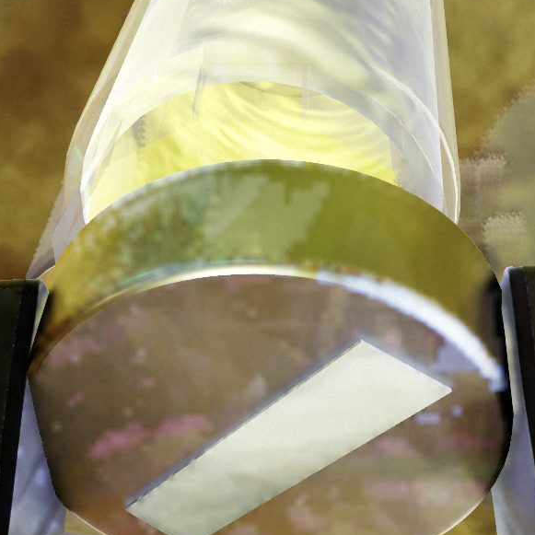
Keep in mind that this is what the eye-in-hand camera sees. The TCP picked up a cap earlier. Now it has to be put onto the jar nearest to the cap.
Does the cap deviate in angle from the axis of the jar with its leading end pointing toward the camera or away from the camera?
Toward

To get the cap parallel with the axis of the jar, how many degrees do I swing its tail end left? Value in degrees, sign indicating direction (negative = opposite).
0.6

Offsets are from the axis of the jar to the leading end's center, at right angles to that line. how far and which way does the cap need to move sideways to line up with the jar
2.6 mm left

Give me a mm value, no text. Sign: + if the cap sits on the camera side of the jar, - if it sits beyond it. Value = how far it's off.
-5.1

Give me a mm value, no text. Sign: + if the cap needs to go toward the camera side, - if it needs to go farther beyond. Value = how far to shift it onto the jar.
5.1
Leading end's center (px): (274, 343)
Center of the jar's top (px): (252, 284)
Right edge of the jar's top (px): (452, 298)
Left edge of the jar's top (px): (50, 269)
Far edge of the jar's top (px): (243, 429)
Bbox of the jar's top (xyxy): [52, 106, 450, 427]
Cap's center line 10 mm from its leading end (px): (270, 421)
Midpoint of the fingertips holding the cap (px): (267, 302)
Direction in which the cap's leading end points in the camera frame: [0.03, -0.69, 0.72]
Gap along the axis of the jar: 2.7 mm
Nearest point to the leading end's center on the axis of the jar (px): (250, 300)
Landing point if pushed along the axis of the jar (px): (275, 326)
